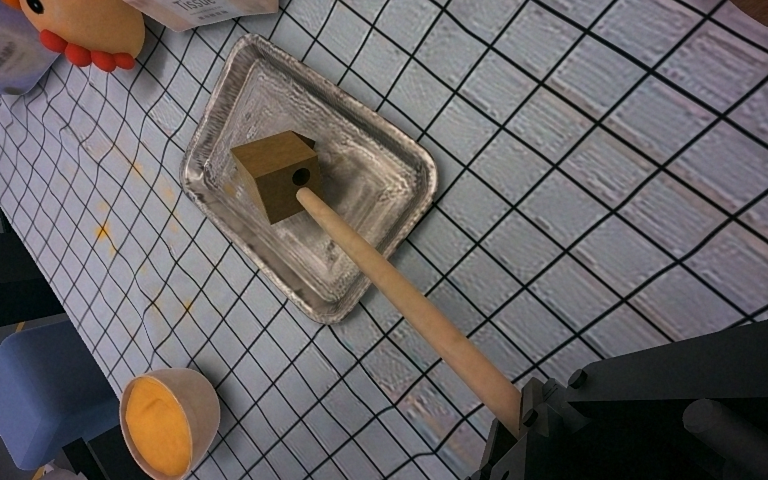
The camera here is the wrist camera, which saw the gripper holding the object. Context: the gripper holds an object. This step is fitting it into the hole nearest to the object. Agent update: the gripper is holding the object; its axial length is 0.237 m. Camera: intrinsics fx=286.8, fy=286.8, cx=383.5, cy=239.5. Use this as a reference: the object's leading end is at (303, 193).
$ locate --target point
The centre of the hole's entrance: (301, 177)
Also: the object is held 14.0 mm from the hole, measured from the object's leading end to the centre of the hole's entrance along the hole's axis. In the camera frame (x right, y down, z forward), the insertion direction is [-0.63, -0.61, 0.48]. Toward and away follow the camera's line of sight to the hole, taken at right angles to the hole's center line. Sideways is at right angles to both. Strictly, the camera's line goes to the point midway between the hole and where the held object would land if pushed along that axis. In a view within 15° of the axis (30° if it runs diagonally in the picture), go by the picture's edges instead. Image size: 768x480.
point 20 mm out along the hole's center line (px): (315, 190)
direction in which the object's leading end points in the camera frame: [-0.60, -0.55, 0.58]
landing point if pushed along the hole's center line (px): (294, 184)
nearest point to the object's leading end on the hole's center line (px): (310, 186)
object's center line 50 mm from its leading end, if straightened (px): (340, 233)

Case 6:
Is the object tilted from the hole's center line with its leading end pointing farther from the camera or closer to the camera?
farther

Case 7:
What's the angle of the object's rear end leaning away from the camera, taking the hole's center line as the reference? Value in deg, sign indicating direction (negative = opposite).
-7
